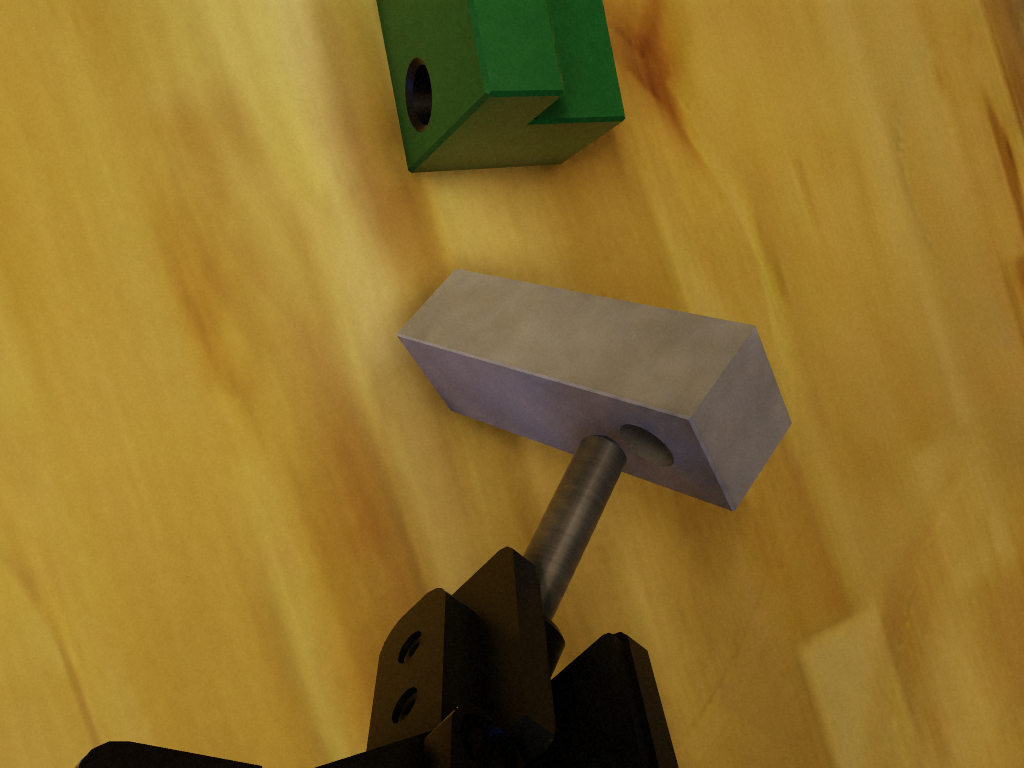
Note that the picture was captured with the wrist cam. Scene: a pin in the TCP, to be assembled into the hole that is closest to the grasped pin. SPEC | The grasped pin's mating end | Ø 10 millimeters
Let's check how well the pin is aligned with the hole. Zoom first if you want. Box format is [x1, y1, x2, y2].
[440, 340, 710, 610]
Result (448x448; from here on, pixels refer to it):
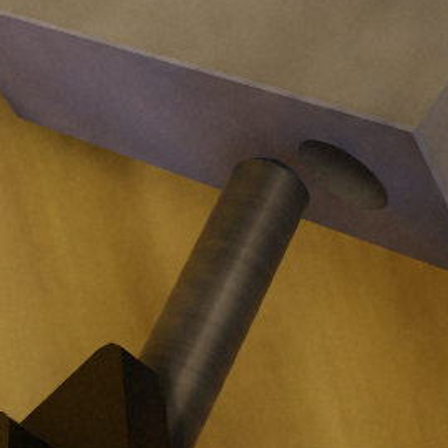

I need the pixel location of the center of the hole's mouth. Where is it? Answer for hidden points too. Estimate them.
[342, 175]

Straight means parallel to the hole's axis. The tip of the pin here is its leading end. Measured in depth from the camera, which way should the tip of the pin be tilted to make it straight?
Toward the camera

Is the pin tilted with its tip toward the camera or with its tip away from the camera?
It's tilted 8° with its tip away from the camera.

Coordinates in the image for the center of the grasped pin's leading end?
[275, 175]

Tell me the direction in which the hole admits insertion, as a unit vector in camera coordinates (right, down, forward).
[0.59, -0.72, 0.37]

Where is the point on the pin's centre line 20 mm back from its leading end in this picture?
[209, 310]

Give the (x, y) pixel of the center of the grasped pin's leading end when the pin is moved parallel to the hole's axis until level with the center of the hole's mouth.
[297, 145]

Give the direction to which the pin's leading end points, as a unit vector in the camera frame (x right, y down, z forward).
[0.43, -0.74, 0.51]

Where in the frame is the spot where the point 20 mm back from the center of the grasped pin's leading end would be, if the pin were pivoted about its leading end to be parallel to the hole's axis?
[181, 302]

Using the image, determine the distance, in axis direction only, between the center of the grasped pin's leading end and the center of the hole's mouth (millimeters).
4.9

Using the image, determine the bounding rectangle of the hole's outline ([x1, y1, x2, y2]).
[298, 139, 387, 209]

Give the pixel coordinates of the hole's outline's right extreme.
[385, 206]
